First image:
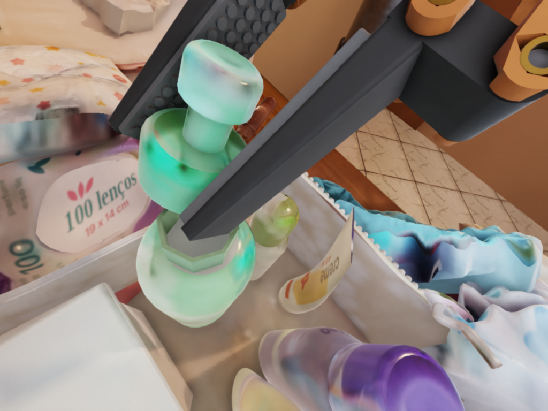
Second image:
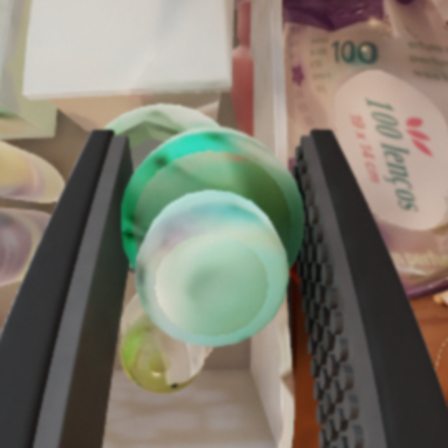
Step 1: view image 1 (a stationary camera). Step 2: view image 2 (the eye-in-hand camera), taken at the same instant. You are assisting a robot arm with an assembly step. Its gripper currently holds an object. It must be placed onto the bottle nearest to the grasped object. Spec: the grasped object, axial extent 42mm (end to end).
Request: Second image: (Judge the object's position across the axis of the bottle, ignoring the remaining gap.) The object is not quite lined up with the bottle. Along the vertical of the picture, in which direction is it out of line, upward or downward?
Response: Downward

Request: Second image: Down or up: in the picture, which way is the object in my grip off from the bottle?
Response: down

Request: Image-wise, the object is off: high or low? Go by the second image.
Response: Low

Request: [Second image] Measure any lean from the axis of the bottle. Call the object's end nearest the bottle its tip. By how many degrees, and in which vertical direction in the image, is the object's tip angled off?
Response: 15° up

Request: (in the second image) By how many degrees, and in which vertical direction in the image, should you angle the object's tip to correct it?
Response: 15° down

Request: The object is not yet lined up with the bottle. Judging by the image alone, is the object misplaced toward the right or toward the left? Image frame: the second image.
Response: Toward the right

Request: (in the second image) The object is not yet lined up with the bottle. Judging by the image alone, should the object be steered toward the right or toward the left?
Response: Toward the left
